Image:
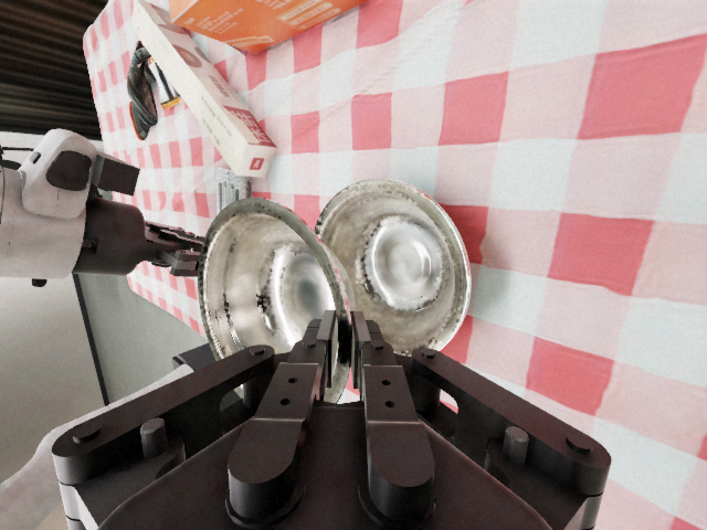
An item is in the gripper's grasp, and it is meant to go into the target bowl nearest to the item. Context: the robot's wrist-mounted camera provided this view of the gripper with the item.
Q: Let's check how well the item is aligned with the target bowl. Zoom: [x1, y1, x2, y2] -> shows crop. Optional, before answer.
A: [240, 90, 610, 460]
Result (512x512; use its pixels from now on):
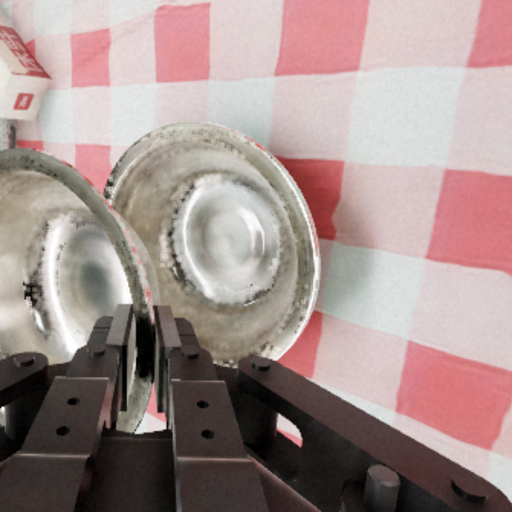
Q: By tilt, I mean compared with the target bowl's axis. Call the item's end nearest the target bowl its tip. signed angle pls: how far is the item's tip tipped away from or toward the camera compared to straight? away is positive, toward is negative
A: +5°
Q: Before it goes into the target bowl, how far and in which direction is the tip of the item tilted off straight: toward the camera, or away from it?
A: 5° away from the camera
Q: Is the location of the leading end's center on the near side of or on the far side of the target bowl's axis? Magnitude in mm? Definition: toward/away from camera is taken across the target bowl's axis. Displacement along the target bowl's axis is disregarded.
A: 32.8 mm to the far side
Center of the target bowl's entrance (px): (187, 254)
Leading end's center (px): (97, 286)
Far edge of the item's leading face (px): (54, 302)
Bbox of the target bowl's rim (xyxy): [106, 135, 300, 364]
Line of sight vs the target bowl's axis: 38 deg
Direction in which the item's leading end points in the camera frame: [0.58, -0.14, 0.80]
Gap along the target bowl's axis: 36.2 mm
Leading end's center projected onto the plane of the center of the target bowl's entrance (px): (144, 268)
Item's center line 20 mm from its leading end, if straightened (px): (65, 298)
